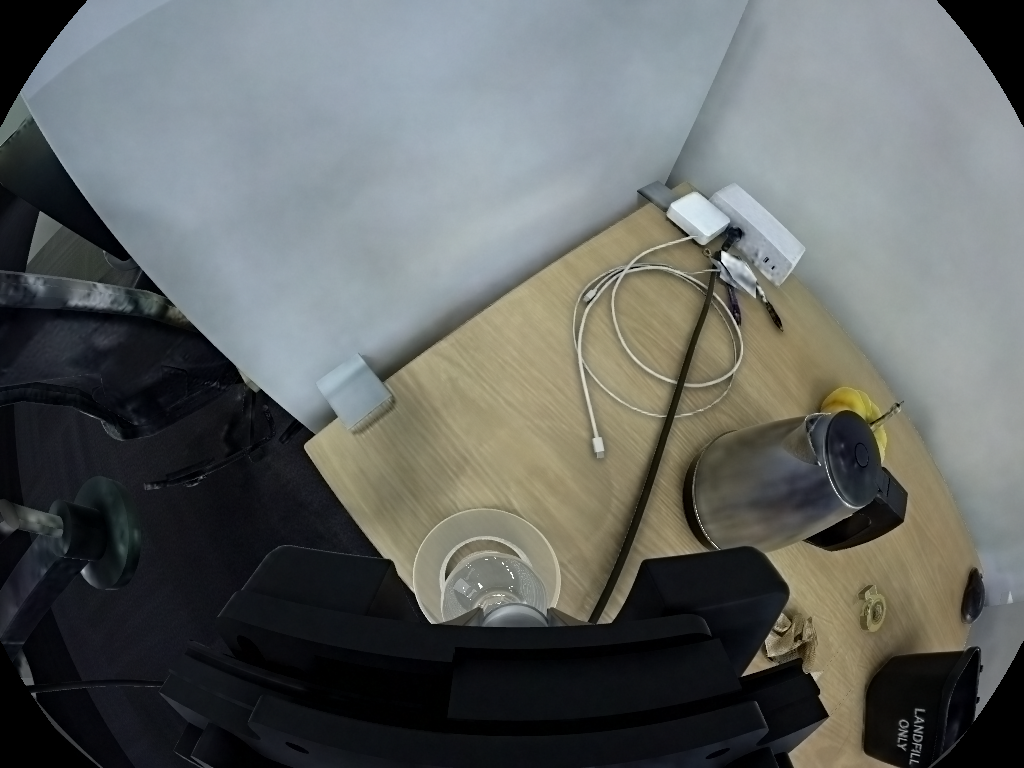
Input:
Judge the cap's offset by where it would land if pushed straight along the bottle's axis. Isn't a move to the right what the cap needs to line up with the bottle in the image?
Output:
No
